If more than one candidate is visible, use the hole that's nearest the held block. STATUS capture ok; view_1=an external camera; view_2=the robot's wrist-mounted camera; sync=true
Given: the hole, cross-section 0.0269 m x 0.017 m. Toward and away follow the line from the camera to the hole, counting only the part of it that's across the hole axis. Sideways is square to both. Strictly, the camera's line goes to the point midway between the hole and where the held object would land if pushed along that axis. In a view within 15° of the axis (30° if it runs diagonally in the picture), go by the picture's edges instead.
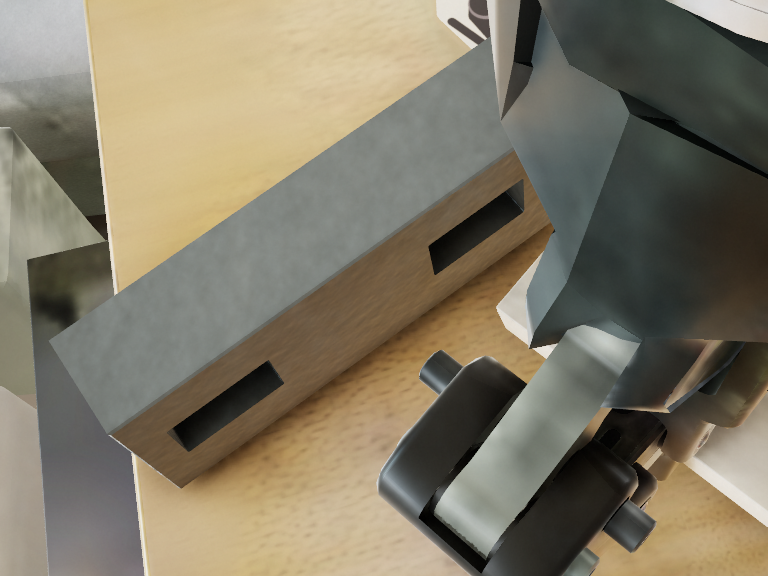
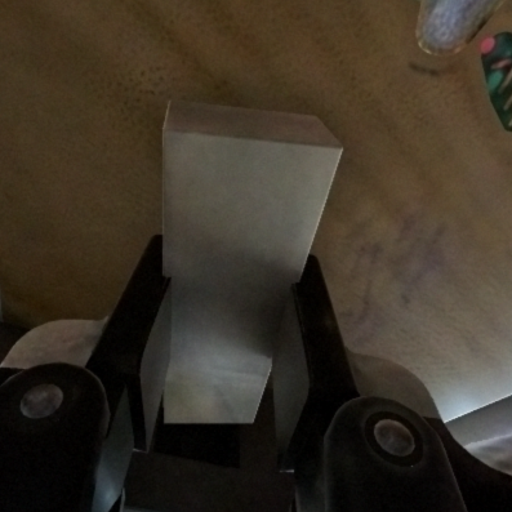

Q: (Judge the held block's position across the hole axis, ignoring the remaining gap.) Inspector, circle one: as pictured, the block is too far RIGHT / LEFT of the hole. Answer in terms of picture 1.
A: Right
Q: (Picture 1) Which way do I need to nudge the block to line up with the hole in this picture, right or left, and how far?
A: Left, 2.4 mm
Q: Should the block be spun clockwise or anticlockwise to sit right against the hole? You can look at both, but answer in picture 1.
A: clockwise
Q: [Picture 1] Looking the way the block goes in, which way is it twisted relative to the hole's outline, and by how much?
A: Counterclockwise, 7°
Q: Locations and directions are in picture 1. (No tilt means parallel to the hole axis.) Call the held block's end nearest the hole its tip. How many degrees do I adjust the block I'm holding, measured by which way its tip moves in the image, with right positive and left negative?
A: 12°
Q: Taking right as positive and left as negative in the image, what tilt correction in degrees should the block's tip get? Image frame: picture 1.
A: 12°
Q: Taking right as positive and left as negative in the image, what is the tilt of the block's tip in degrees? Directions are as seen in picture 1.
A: -12°
